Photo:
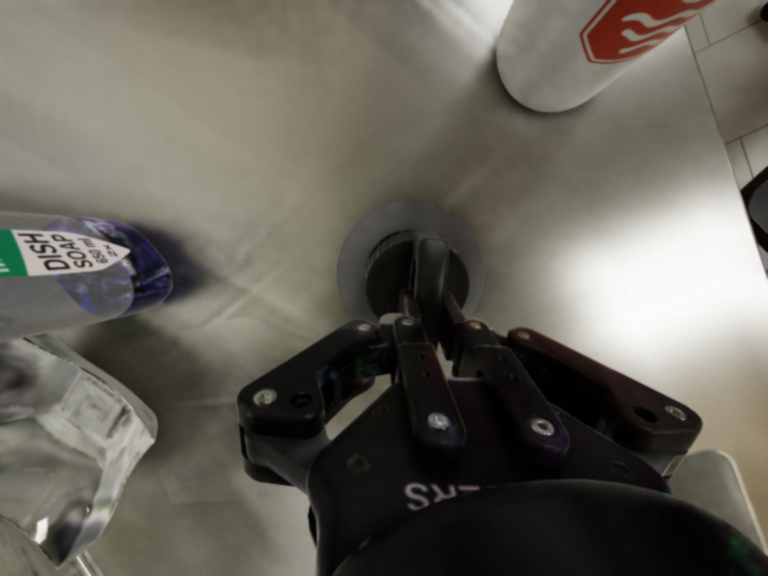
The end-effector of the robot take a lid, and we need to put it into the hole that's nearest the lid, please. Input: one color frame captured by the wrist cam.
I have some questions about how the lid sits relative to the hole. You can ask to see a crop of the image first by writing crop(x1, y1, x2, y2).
crop(290, 180, 500, 390)
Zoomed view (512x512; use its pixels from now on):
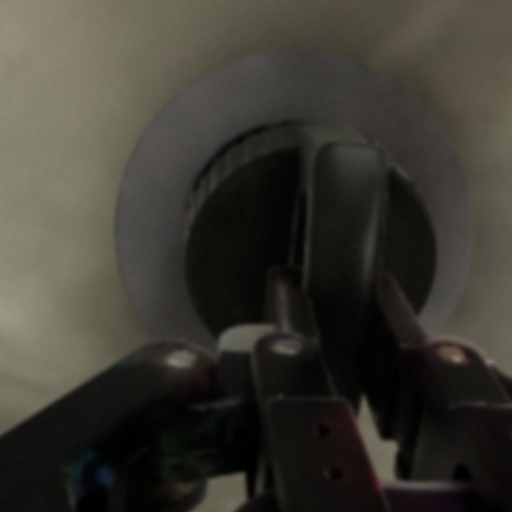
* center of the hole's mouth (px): (290, 235)
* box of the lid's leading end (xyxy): [184, 121, 419, 341]
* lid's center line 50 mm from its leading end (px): (326, 319)
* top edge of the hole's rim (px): (292, 119)
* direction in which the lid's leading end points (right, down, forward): [-0.02, -0.40, 0.91]

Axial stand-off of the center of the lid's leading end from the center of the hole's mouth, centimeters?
Can't tell exactly from nearly end-on: roughly 0.70 to 3.00 cm. A side view would help.
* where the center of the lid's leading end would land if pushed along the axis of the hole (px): (300, 233)

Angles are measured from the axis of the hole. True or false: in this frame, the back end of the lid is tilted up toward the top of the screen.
False

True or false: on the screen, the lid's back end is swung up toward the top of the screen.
False

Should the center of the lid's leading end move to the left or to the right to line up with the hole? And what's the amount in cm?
left, 0.31 cm

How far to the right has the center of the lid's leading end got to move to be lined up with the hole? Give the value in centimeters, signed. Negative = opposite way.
-0.31

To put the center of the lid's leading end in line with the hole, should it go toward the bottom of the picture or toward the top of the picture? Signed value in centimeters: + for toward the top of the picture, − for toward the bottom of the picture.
-0.05
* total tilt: 16°
